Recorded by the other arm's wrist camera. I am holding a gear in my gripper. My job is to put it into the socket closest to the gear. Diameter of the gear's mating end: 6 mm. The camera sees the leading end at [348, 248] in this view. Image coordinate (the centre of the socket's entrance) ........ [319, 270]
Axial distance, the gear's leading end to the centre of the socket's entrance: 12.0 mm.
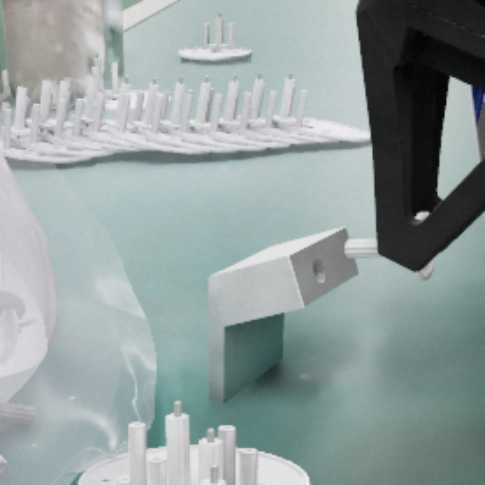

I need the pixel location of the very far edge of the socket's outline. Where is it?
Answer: [324, 269]

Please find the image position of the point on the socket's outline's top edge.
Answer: [316, 258]

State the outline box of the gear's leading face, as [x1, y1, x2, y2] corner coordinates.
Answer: [344, 239, 351, 258]

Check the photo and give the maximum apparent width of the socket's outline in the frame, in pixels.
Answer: 25 px

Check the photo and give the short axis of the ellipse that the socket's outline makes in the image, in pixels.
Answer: 11 px

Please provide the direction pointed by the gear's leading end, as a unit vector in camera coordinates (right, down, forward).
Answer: [-0.87, -0.06, 0.49]

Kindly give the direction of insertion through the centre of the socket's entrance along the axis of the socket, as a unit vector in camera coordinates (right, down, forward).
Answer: [-0.82, 0.13, 0.55]

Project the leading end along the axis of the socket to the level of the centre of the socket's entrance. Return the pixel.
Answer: [315, 257]

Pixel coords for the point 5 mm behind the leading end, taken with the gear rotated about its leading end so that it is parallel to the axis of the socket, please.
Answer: [362, 245]

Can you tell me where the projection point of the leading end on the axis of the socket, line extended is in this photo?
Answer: [351, 262]

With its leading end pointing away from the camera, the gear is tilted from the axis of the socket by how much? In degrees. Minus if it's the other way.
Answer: -2

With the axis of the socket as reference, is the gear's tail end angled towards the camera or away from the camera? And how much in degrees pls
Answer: Away, 2°

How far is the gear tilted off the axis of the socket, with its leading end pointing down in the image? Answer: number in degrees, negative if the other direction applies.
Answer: -12

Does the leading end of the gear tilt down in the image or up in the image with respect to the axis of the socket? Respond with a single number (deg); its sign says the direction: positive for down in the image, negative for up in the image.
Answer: -12
